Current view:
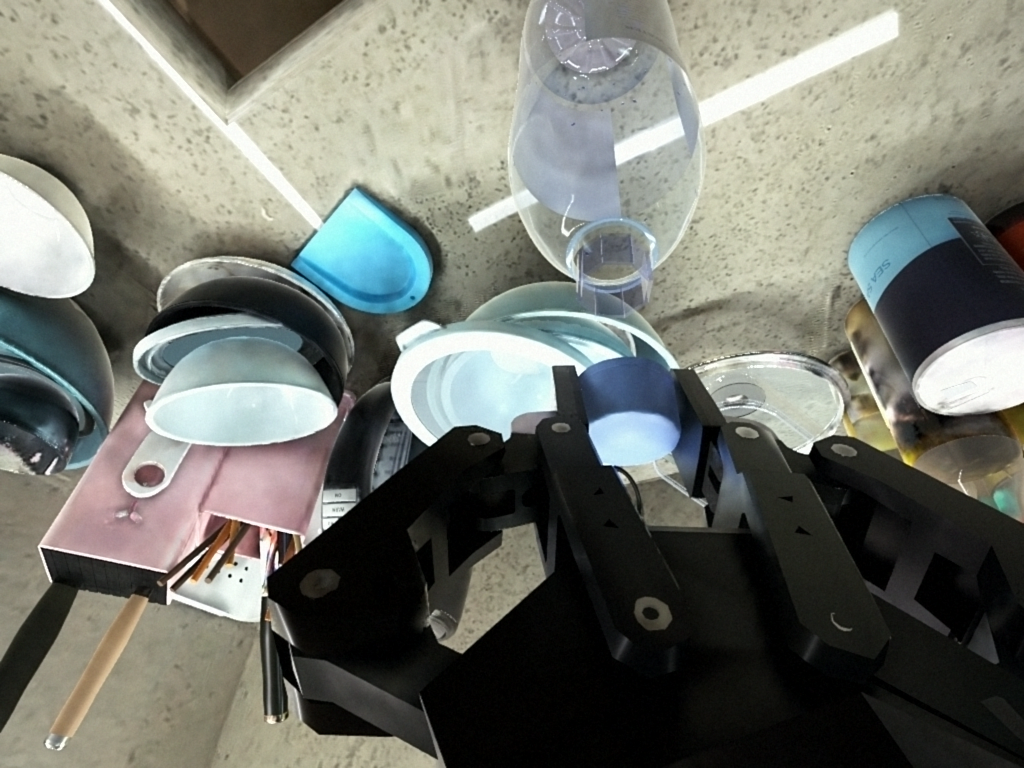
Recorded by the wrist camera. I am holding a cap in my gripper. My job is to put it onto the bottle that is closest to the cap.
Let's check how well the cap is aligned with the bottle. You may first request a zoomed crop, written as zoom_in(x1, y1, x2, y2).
zoom_in(490, 220, 750, 480)
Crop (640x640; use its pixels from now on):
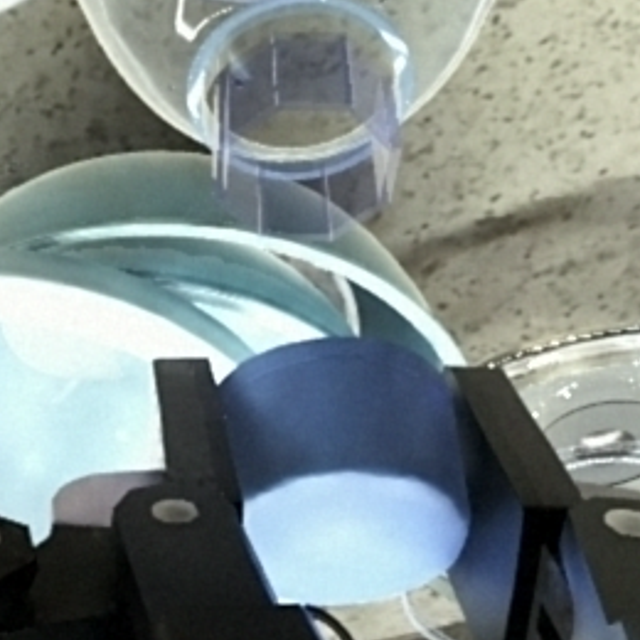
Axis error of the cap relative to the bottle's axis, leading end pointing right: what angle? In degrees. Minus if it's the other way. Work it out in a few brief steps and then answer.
Leading end at (325, 415)
10 mm back along its center line: (332, 482)
If it were straight, that would be at (330, 480)
The difference has a component of 1.8 px right
At about 8.65 px/mm, that's 1.8 / 8.65 = 0.2 mm
Its back end leans asin(0.2 / 10) = 1° that way, so its leading end points left
=> -1
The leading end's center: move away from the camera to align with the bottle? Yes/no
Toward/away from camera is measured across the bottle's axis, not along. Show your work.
Leading end at (325, 415), bottle at (305, 174)
Gap along the axis ≈ 29.4 mm
Pushed straight on, it lands at (312, 250)
Its miss has a component of 75.8 px away from the camera
Scale that way ≈ 5.63 px/mm
Offset = 75.8 / 5.63 = 13.5 mm
=> No
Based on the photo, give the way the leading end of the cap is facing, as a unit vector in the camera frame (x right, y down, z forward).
[0.04, -0.78, 0.62]
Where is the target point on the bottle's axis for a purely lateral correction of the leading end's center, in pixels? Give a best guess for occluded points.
(318, 341)
